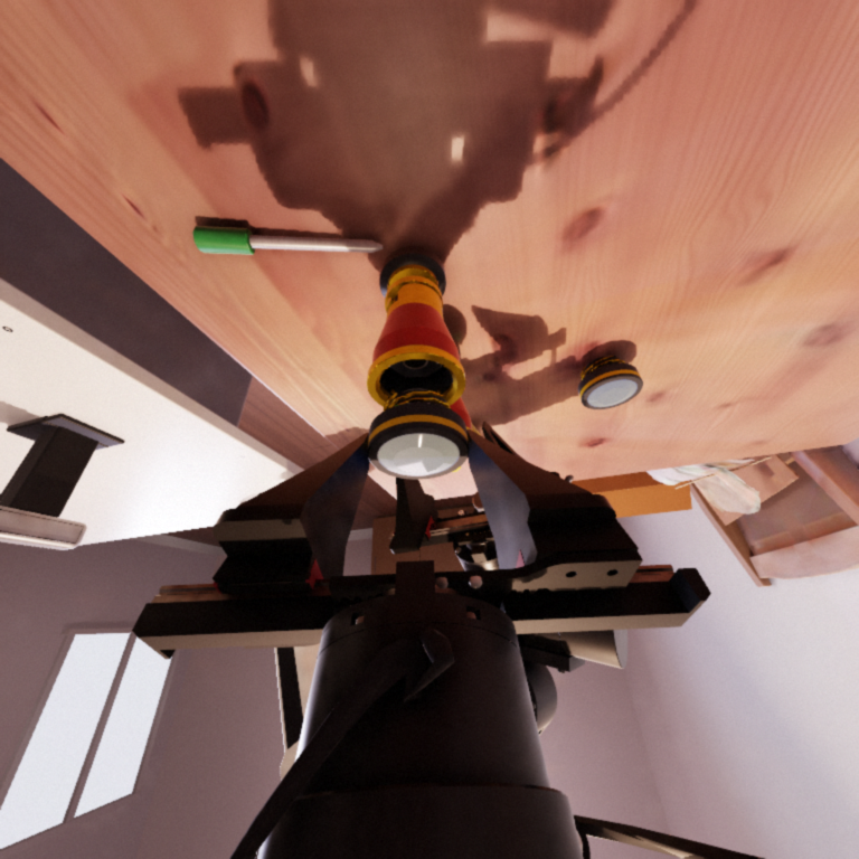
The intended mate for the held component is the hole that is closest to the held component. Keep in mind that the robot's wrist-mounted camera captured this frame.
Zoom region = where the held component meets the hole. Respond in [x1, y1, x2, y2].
[300, 330, 480, 510]
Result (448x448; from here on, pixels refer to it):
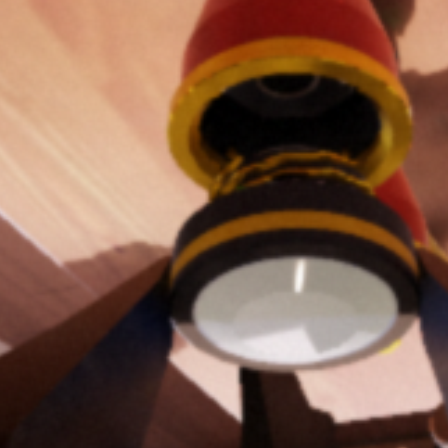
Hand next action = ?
Swing the held component's rear end 5° away from the camera, pivoting on its leading end. Move the held component 11 mm toward the camera. Then push it straight in.
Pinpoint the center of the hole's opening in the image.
[291, 143]
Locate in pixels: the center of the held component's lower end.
[292, 185]
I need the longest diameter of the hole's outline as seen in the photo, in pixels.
198 px
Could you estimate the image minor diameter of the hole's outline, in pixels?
123 px
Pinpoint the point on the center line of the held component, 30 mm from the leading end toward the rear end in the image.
[295, 295]
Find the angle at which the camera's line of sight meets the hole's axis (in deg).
52°
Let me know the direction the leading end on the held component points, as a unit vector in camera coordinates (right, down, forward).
[-0.04, -0.81, 0.58]
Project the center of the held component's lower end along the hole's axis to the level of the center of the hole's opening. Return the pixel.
[292, 174]
